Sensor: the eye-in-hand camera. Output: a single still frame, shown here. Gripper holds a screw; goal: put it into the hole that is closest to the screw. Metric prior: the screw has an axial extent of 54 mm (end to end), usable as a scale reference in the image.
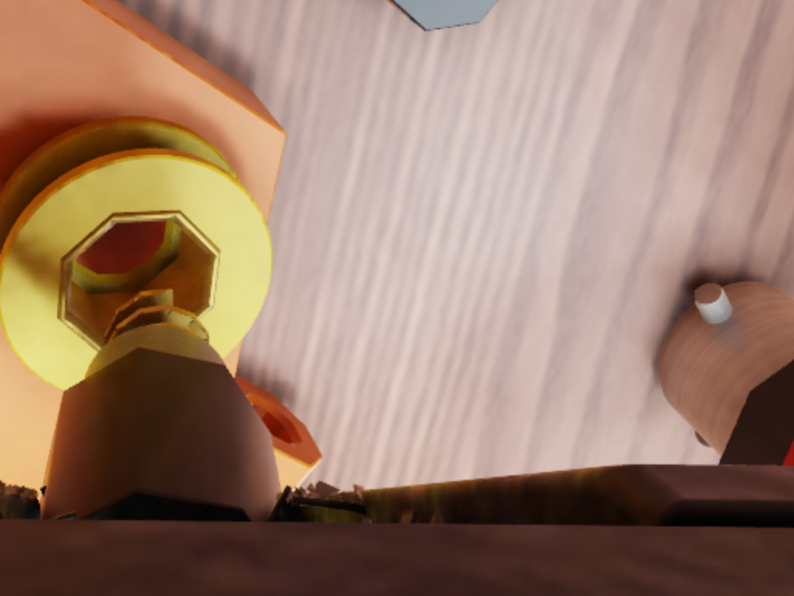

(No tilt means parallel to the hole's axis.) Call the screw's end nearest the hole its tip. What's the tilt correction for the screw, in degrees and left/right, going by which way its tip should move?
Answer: 9° left
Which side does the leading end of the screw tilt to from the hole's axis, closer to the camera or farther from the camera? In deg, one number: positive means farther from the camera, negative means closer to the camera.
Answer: 15
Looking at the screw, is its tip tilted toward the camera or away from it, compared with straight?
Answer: away
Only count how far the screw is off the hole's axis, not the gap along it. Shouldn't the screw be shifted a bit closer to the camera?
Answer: Yes
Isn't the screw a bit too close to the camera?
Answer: No
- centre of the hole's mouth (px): (139, 285)
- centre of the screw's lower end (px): (156, 333)
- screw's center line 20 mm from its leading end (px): (157, 412)
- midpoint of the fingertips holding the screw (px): (156, 578)
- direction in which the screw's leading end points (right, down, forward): [-0.03, -0.23, 0.97]
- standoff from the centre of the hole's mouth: 4.2 mm
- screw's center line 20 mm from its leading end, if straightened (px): (204, 439)
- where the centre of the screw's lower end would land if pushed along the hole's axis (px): (148, 314)
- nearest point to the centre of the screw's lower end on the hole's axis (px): (148, 303)
